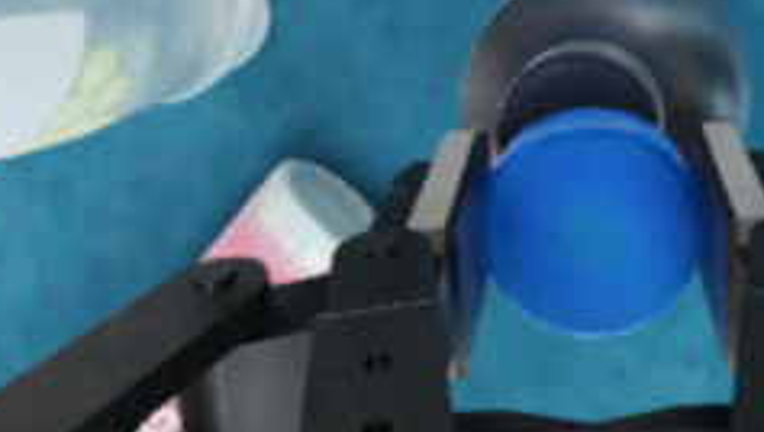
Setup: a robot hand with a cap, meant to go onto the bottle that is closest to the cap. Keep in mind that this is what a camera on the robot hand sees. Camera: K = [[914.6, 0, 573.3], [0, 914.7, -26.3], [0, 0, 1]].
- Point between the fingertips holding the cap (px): (590, 196)
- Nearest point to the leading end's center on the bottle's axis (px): (574, 137)
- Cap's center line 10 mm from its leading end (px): (591, 223)
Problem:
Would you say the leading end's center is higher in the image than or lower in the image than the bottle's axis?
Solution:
Lower
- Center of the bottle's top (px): (575, 134)
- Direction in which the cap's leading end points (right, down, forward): [0.00, -0.02, 1.00]
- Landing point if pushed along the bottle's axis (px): (591, 201)
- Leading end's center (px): (590, 205)
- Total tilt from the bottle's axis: 7.1°
